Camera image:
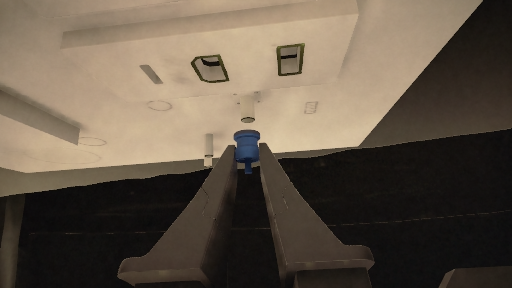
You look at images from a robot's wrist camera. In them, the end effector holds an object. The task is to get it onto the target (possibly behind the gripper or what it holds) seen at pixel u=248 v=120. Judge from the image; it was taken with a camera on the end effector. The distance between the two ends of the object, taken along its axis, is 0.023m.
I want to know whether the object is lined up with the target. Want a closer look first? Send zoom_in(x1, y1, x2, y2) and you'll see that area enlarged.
zoom_in(180, 80, 300, 200)
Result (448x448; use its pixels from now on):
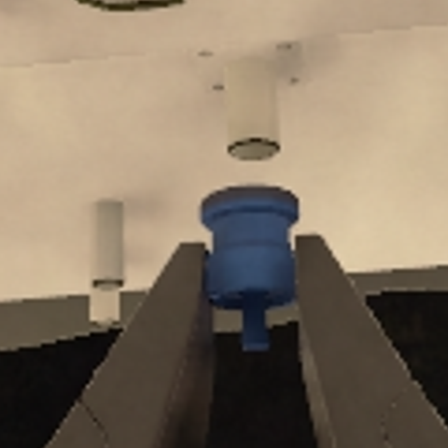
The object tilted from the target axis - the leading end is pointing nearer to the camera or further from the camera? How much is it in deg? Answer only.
further, 0.8°
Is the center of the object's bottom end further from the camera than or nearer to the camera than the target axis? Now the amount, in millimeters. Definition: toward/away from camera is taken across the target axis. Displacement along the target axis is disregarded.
nearer, 11 mm
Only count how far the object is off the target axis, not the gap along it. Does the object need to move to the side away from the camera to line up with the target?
Yes
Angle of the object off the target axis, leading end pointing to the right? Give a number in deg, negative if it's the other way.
0.3
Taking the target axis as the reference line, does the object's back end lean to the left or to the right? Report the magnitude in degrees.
left, 0.3°
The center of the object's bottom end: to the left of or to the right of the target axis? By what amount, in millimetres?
left, 1 mm
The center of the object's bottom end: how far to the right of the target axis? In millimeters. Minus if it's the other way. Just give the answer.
-1
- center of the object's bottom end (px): [249, 200]
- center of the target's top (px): [254, 151]
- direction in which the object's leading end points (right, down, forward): [-0.05, -0.95, 0.31]
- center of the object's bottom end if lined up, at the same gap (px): [257, 223]
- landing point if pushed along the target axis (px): [245, 124]
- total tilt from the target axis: 0.9°
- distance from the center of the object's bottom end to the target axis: 11 mm
